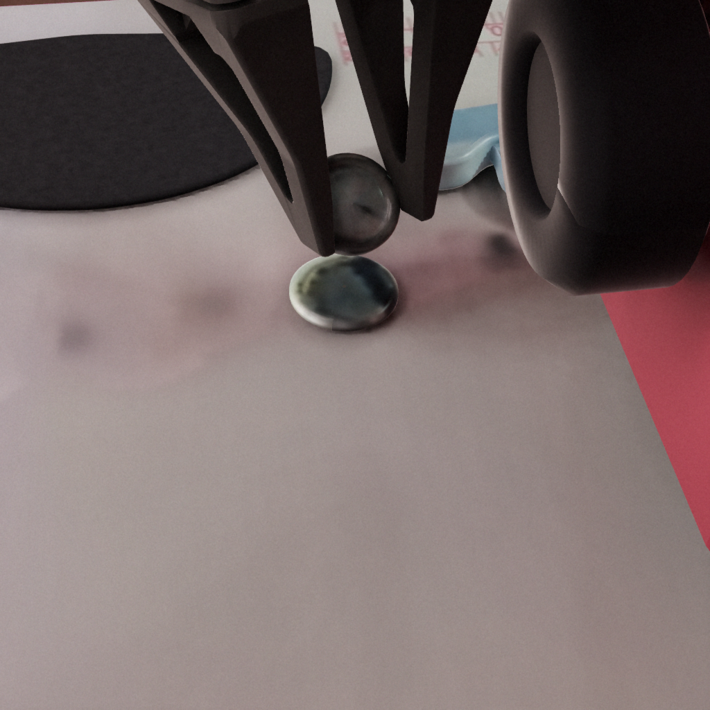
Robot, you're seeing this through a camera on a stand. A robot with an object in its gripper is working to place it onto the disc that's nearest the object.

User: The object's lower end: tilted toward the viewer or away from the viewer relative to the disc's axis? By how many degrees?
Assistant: 35.8° away
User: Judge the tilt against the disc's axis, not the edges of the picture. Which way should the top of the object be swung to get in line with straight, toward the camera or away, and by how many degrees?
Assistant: Away from the camera, 35.8°
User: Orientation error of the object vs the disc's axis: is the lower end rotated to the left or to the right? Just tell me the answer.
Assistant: left
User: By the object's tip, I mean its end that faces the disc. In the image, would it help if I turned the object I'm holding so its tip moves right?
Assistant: Yes
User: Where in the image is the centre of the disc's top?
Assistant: (344, 286)
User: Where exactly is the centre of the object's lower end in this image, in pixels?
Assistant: (348, 205)
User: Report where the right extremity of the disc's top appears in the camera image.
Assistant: (398, 288)
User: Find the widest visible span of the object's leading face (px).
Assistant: 104
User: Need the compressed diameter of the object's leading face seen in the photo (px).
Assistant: 96
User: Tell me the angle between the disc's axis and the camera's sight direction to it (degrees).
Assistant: 47.7
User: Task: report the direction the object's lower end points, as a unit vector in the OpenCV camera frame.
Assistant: [-0.27, 0.15, 0.95]
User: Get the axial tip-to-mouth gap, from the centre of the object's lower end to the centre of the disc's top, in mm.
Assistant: 28.8
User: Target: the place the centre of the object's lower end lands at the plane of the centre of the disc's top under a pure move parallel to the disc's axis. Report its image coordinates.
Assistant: (344, 287)
